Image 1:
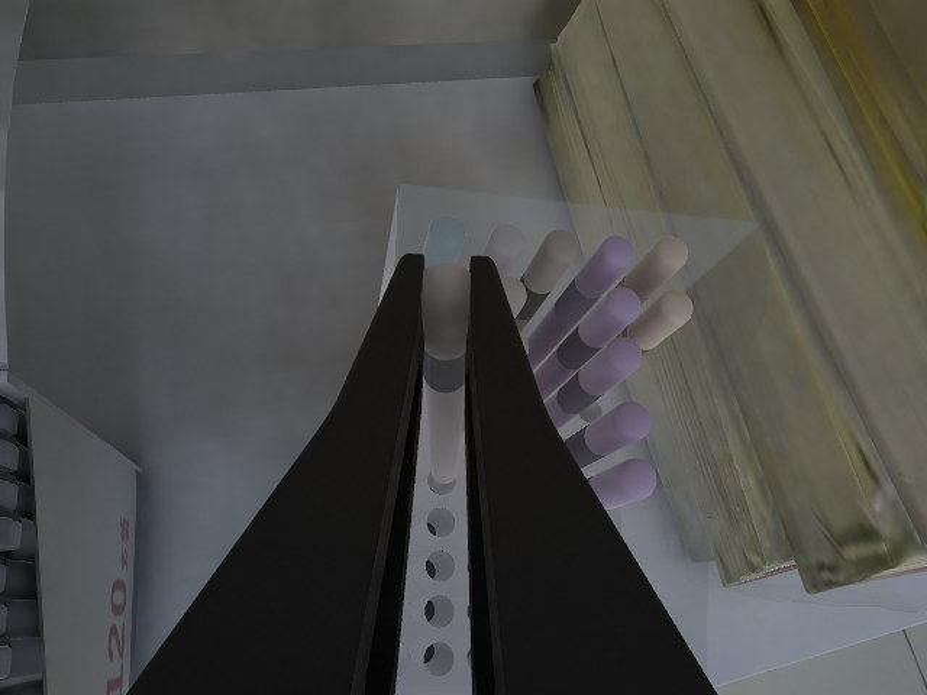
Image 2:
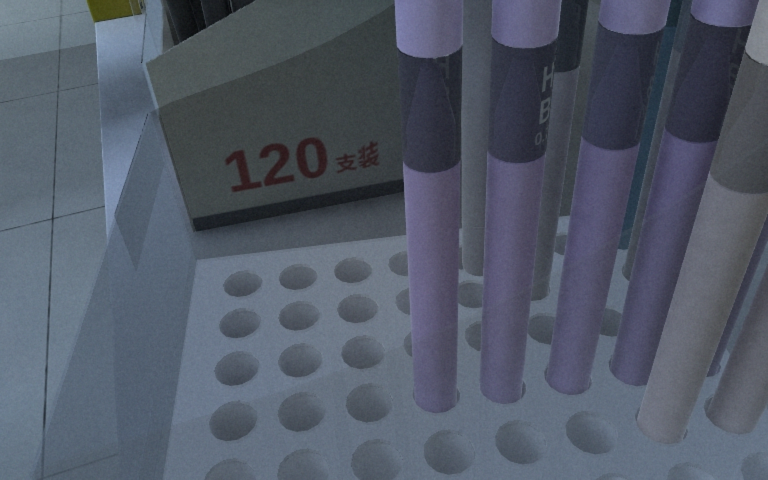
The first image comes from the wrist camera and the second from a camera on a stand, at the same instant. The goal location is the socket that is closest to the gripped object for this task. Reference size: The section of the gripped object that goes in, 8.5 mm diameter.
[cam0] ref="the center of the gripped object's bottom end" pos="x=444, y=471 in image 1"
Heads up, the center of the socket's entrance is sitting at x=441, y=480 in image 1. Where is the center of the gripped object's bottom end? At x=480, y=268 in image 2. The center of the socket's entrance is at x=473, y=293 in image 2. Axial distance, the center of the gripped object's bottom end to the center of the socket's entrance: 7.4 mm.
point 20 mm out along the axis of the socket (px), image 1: x=451, y=469
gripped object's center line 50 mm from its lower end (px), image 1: x=445, y=433
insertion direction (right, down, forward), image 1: [-0.18, 0.35, 0.92]
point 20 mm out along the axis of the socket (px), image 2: x=475, y=227
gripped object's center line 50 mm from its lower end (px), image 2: x=483, y=50
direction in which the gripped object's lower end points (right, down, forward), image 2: [0.06, 0.86, 0.50]
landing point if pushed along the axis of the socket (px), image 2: x=479, y=292
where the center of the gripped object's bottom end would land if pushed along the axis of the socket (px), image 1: x=441, y=475

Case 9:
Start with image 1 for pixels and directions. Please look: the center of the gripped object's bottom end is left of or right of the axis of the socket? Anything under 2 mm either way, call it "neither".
neither

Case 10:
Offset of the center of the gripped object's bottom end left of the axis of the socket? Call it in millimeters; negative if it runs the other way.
0

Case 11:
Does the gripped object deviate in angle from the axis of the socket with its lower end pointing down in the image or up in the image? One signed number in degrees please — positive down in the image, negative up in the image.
1

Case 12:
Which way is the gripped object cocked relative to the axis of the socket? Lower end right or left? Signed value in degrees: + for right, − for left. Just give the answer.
9

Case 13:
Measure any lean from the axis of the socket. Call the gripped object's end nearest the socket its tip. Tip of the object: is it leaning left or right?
Right.

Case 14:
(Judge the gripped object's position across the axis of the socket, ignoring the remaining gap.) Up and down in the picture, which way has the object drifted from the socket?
Up

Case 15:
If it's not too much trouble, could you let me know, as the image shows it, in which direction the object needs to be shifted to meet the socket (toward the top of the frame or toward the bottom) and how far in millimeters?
Toward the bottom of the frame, 2 mm
